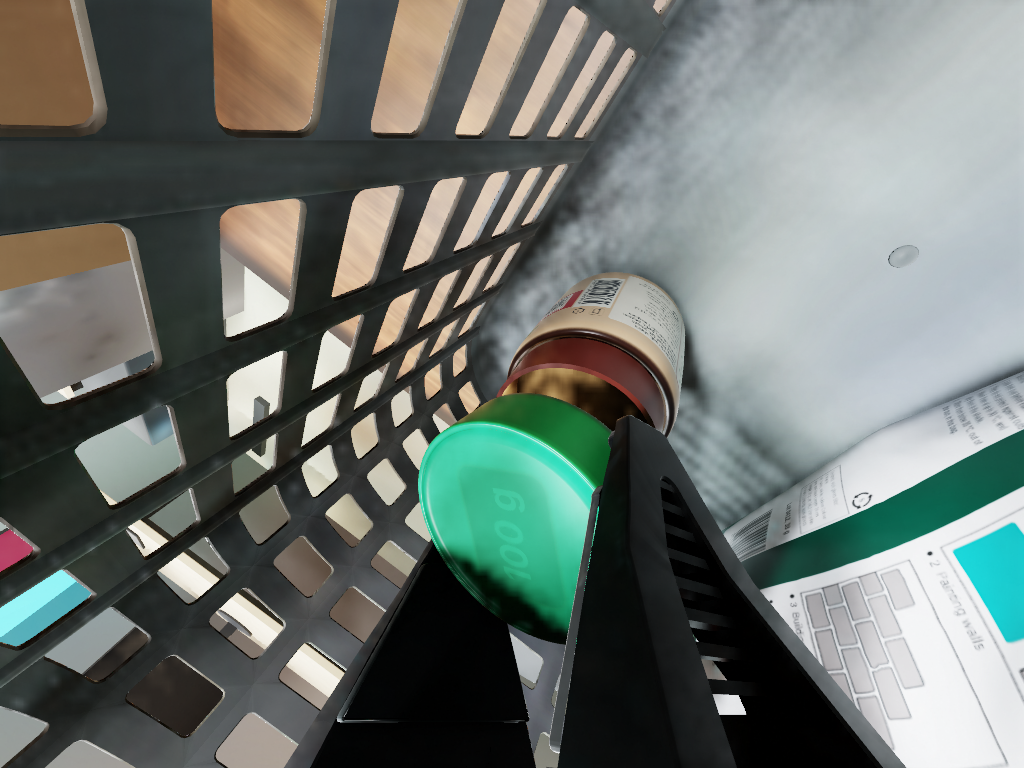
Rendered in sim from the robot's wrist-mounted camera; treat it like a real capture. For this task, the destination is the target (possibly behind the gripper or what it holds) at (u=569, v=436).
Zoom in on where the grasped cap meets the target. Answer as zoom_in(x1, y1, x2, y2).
zoom_in(340, 290, 690, 640)
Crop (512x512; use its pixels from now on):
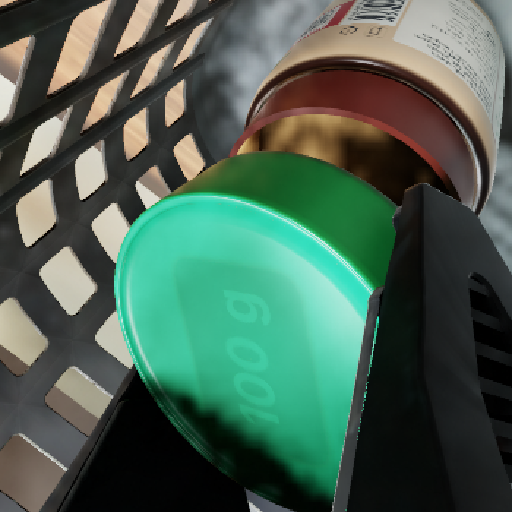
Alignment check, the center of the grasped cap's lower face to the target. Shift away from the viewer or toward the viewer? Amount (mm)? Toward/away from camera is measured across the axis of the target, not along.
2.9 mm toward
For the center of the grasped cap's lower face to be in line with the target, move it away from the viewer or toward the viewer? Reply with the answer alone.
toward
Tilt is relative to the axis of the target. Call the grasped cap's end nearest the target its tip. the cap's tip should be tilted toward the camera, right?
yes
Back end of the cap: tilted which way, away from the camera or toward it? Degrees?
Toward the camera, 10.0°
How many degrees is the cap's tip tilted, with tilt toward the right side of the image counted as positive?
11.9°
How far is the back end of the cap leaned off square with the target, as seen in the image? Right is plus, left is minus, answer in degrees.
-11.9°
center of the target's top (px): (335, 213)
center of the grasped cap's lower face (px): (298, 302)
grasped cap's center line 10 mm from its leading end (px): (274, 330)
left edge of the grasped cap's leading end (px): (175, 218)
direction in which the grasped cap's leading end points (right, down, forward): [0.53, -0.31, 0.79]
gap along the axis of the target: 25.8 mm
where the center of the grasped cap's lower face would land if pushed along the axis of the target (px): (333, 222)
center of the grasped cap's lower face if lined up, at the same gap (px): (299, 294)
